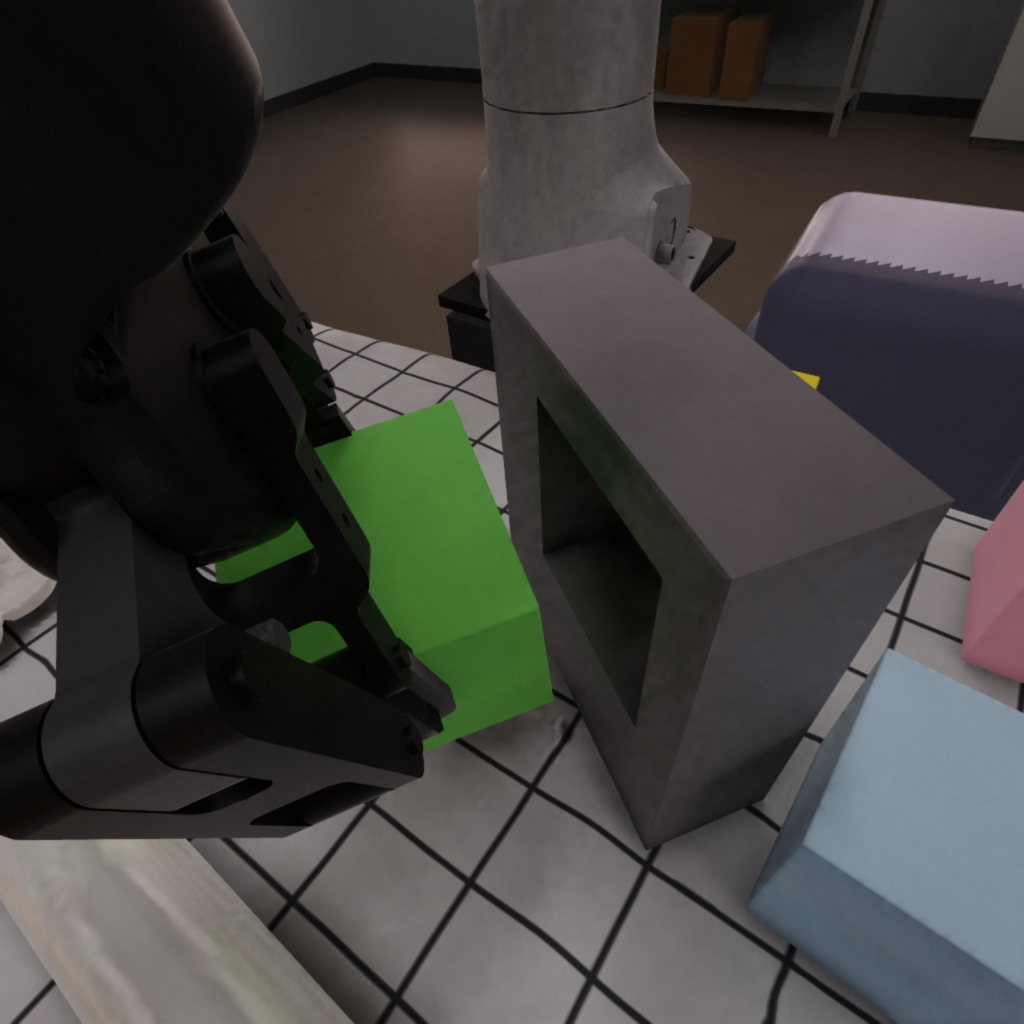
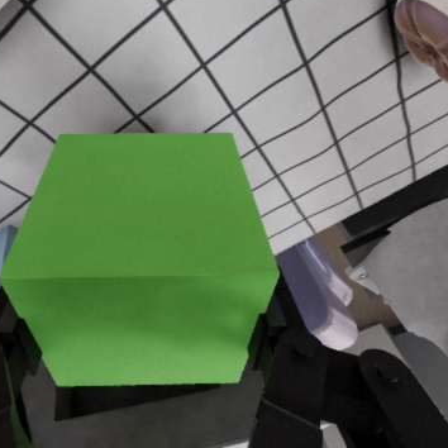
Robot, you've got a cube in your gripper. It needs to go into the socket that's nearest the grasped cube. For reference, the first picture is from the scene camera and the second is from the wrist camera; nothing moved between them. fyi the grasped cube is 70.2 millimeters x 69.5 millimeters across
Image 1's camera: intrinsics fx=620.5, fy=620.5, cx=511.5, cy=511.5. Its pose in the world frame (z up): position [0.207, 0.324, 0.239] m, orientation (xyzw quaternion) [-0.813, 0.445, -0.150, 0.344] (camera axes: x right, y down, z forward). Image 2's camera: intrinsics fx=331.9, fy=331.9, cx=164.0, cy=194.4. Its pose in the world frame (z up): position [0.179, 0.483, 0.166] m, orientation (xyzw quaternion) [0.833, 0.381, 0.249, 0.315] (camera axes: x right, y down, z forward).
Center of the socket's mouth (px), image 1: (586, 563)
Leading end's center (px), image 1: (505, 557)
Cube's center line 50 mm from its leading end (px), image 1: (344, 615)
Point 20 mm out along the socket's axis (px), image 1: (523, 584)
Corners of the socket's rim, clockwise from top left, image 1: (536, 395), (662, 578), (635, 728), (543, 554)
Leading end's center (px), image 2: (149, 303)
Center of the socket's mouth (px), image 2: (131, 323)
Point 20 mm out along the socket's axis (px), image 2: (127, 306)
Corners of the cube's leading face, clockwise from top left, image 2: (85, 247), (214, 245), (239, 383), (56, 387)
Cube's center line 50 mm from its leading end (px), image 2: (145, 229)
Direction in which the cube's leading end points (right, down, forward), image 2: [0.00, 0.76, 0.65]
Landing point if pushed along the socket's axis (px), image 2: (151, 322)
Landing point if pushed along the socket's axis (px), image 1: (572, 535)

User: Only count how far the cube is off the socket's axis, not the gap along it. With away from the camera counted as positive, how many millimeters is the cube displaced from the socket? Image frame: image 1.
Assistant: 5 mm

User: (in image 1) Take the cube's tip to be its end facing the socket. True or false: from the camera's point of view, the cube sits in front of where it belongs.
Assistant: False

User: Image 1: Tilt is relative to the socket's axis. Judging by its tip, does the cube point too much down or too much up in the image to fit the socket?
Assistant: up

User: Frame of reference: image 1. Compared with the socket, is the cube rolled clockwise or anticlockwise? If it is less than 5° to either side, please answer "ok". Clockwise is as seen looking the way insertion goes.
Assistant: Clockwise

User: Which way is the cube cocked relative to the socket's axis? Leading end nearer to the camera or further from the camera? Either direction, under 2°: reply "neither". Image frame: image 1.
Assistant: Nearer

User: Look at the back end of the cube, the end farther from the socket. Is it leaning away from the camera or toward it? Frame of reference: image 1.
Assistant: Away
